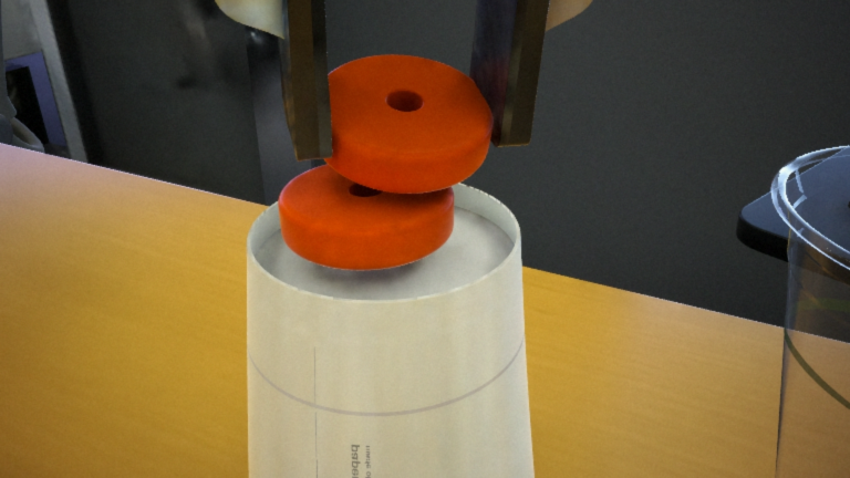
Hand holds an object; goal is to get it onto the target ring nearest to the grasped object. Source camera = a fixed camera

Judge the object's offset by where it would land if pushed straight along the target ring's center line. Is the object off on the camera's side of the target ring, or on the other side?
the other side

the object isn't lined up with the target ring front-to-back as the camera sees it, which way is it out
back, away from the camera

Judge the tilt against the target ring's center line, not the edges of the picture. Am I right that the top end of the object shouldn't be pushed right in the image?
Yes

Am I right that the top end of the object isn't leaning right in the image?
No

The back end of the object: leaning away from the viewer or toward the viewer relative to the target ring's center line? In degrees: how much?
Toward, 17°

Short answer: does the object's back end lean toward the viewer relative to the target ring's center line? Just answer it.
Yes
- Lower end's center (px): [401, 138]
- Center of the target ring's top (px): [366, 188]
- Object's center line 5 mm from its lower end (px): [402, 119]
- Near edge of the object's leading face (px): [402, 197]
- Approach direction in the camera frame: [0.01, 0.88, 0.47]
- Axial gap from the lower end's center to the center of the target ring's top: 9.0 mm
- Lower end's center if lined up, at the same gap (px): [364, 148]
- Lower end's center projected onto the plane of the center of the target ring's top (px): [401, 177]
